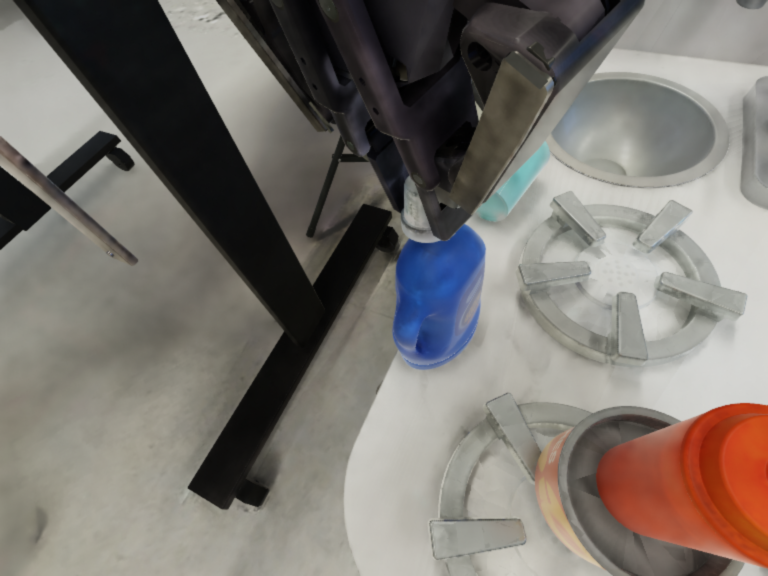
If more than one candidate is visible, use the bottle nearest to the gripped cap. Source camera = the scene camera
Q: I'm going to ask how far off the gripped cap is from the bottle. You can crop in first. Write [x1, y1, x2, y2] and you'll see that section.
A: [380, 180, 480, 280]
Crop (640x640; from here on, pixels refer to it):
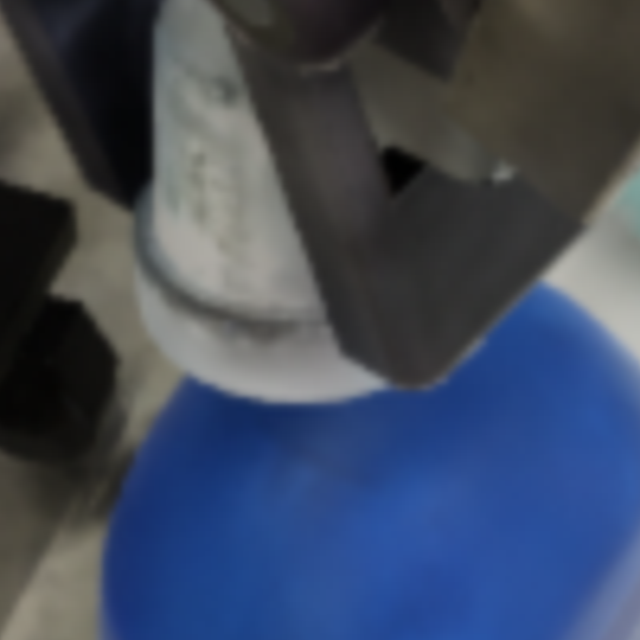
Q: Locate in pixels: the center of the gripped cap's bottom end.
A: [309, 286]
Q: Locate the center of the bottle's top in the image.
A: [370, 382]
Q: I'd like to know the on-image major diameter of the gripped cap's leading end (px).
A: 344
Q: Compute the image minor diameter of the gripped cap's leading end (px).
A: 229
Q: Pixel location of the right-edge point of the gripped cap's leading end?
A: [482, 279]
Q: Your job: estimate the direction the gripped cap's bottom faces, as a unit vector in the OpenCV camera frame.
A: [0.12, 0.63, 0.77]
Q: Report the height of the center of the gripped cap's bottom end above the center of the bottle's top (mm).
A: 7.0
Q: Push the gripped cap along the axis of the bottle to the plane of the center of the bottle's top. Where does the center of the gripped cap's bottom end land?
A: [309, 345]
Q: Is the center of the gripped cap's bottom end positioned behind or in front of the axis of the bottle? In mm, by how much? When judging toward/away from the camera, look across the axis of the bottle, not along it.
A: 3.6 mm behind
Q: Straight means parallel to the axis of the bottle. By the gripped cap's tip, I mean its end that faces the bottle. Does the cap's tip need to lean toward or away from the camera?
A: It needs to lean away from the camera.
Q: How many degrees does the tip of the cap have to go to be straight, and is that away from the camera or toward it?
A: 9°, away from the camera
